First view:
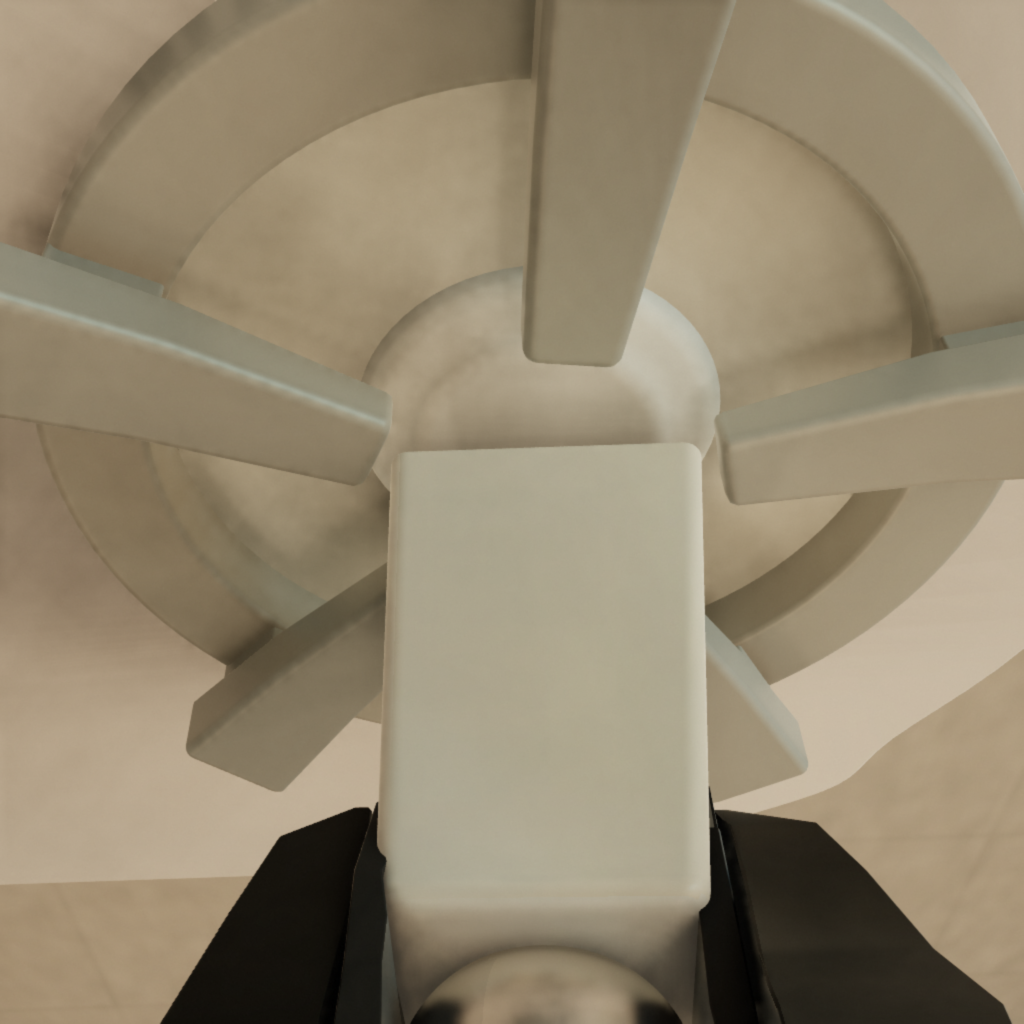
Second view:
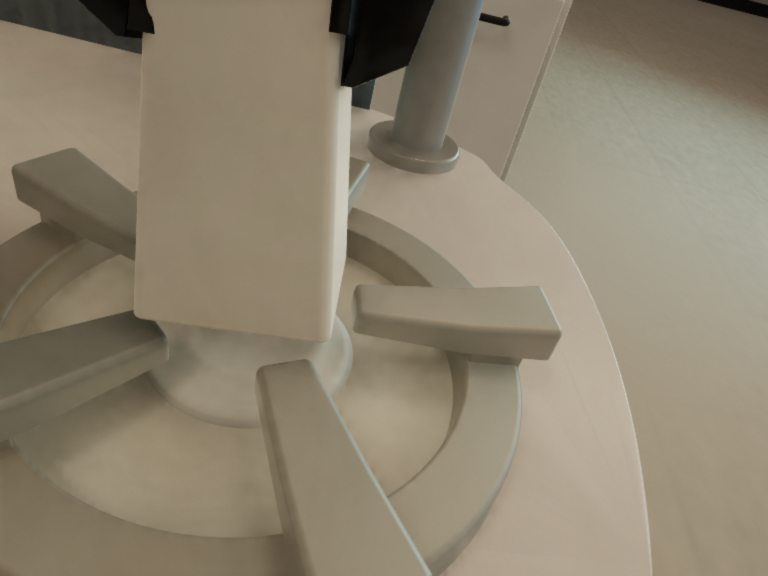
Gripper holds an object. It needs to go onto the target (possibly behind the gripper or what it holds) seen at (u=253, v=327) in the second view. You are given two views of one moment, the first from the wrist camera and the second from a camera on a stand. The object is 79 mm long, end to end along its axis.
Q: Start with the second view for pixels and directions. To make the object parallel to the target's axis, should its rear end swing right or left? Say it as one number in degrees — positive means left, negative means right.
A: -2
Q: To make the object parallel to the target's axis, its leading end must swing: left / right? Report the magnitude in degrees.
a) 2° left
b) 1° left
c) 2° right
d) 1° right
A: a
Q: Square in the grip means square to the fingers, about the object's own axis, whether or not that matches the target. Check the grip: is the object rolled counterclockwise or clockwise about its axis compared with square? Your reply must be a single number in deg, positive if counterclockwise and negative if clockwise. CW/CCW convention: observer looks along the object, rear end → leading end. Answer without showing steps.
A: 1
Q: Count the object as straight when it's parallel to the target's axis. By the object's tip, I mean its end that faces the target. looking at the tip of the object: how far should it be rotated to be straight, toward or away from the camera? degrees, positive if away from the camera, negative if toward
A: +8°
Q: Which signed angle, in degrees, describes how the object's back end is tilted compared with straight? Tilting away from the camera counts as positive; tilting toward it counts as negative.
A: +8°
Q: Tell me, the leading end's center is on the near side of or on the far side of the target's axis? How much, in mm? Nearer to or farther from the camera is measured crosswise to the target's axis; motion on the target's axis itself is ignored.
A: 4.5 mm to the near side
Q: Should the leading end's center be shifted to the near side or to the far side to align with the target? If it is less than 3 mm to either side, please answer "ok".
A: Far side
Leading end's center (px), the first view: x=551, y=564
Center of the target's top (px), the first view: x=541, y=445
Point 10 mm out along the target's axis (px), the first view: x=545, y=498
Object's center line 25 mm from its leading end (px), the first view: x=549, y=711
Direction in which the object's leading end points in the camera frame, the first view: [0.03, -0.61, 0.79]
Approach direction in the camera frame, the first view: [-0.04, -0.70, 0.72]
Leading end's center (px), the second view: x=253, y=282
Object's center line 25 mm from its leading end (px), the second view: x=256, y=168
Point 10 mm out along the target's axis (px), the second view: x=255, y=295
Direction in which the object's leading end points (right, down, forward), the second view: [-0.14, 0.85, 0.51]
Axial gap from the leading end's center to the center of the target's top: 17.3 mm
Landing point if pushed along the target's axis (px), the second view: x=248, y=341
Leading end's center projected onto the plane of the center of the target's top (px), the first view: x=543, y=471
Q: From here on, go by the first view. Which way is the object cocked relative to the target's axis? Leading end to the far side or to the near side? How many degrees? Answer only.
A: 7° to the far side
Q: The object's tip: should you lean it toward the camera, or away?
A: toward
